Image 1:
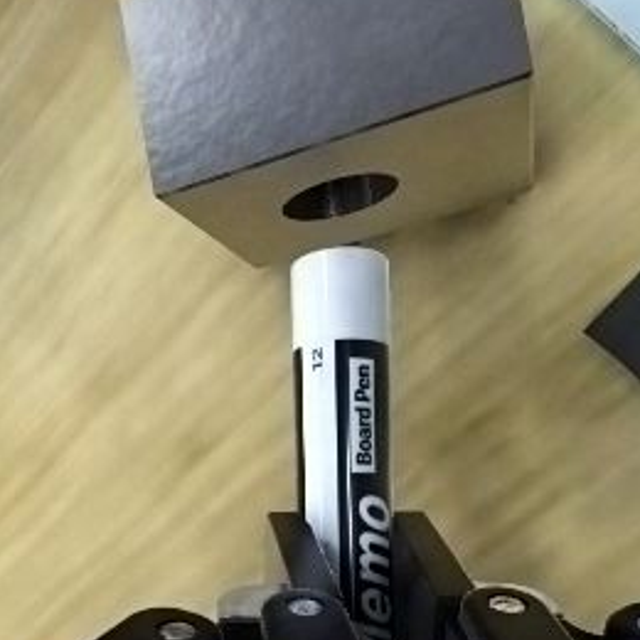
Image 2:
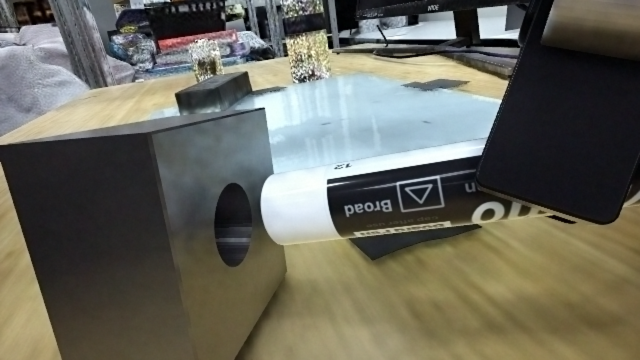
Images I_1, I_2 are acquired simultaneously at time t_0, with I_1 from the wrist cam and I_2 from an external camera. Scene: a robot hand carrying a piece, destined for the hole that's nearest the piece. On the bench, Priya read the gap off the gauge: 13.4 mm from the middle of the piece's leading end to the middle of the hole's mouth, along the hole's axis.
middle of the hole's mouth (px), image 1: (339, 198)
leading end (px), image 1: (339, 263)
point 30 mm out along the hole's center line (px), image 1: (367, 350)
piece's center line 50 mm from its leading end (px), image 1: (344, 526)
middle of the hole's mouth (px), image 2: (235, 224)
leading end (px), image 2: (278, 209)
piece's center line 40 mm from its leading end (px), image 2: (440, 186)
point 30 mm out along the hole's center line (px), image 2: (344, 221)
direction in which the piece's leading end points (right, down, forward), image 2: [-0.91, 0.15, 0.38]
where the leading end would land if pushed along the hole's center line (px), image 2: (229, 210)
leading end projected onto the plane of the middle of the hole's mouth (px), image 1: (326, 194)
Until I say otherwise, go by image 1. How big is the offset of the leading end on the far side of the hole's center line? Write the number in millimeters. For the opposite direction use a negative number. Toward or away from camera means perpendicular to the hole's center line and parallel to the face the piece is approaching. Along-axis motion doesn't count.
-4.1
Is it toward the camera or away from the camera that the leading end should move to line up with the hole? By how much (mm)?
away, 4.1 mm
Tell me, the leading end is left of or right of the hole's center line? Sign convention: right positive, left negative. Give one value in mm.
-2.3
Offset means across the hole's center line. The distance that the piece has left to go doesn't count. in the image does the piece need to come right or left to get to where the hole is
right
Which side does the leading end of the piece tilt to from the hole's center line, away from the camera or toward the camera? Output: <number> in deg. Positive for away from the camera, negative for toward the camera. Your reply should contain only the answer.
7
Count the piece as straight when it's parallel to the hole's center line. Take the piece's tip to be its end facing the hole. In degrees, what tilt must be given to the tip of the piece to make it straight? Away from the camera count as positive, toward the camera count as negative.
-7°
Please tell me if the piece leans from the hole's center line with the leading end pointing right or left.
right
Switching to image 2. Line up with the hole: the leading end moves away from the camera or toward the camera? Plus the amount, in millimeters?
away, 3.0 mm
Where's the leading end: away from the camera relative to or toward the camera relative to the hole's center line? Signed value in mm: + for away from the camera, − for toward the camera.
-3.0
